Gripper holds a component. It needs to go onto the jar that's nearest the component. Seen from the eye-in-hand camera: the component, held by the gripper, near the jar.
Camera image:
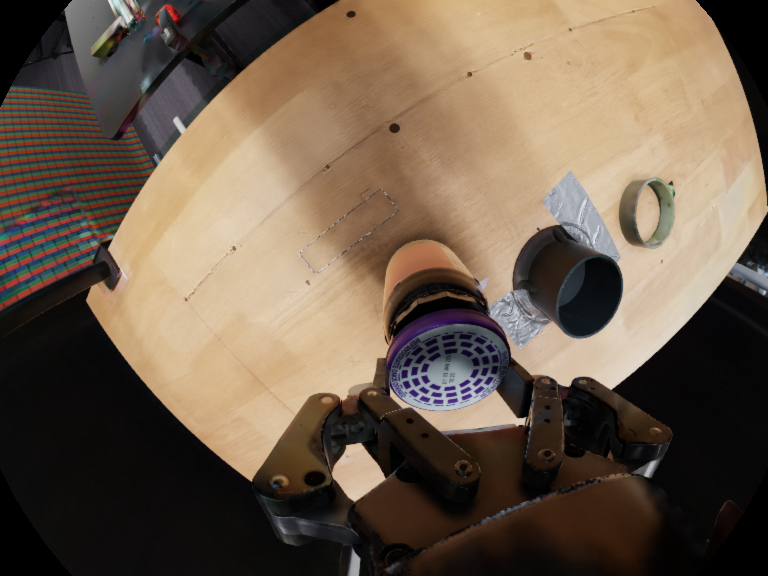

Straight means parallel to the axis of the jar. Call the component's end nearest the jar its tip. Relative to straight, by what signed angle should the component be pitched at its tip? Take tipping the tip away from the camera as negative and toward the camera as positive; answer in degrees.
-8°

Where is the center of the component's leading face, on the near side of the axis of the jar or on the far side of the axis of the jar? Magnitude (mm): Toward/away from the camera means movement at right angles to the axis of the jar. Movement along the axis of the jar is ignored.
Far side, 4.4 mm

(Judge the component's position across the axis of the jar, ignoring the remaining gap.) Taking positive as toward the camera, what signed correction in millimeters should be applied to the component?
+4.4 mm

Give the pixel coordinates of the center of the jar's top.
(444, 347)

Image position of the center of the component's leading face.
(448, 360)

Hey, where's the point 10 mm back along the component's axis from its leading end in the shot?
(451, 373)

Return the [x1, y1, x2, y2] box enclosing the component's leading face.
[385, 308, 507, 400]

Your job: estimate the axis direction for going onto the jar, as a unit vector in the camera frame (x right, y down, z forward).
[0.03, -0.34, 0.94]

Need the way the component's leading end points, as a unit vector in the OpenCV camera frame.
[0.01, -0.47, 0.88]

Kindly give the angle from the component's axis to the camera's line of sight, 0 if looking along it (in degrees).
44 deg

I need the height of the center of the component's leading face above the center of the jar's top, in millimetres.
6.7 mm

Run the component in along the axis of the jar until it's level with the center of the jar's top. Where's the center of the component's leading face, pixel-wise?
(446, 354)
